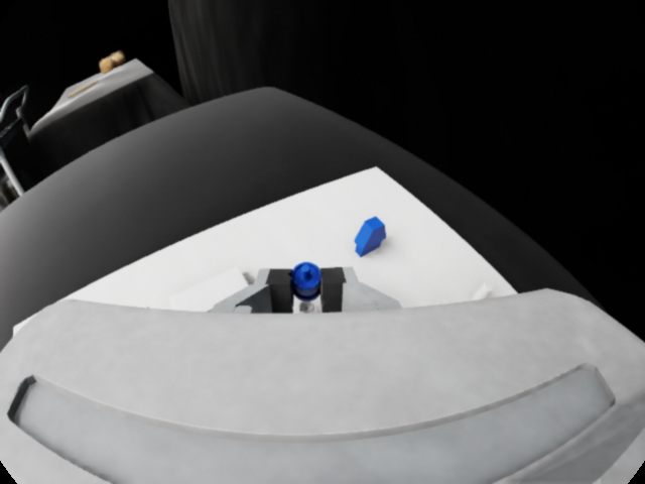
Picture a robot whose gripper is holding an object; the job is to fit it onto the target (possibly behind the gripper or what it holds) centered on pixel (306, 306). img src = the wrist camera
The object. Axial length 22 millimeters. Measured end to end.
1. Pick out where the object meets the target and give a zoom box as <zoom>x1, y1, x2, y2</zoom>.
<zoom>240, 220, 350, 330</zoom>
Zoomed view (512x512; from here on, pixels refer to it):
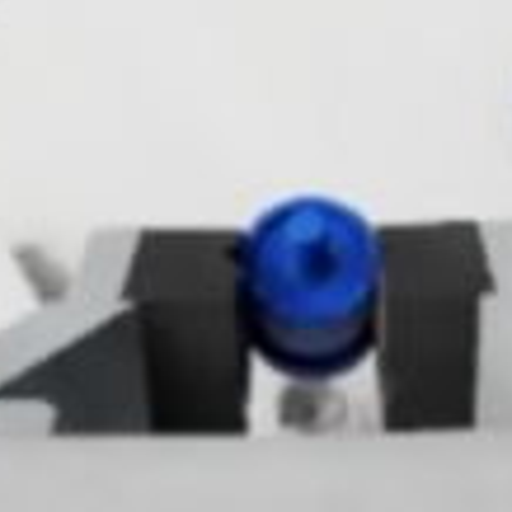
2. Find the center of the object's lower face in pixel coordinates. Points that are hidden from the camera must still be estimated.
(313, 317)
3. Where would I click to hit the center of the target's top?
(308, 405)
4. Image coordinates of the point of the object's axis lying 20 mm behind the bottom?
(309, 232)
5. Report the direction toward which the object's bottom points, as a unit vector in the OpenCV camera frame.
[-0.03, 0.53, 0.85]
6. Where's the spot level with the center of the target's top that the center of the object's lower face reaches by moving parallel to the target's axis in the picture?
(313, 387)
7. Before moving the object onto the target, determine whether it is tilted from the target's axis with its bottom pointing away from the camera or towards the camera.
away
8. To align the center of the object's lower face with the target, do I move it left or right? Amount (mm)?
left, 1 mm
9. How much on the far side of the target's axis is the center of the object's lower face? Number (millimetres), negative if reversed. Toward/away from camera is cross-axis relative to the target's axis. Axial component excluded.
2
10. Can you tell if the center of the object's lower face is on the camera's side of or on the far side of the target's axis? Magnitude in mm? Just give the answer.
far side, 2 mm
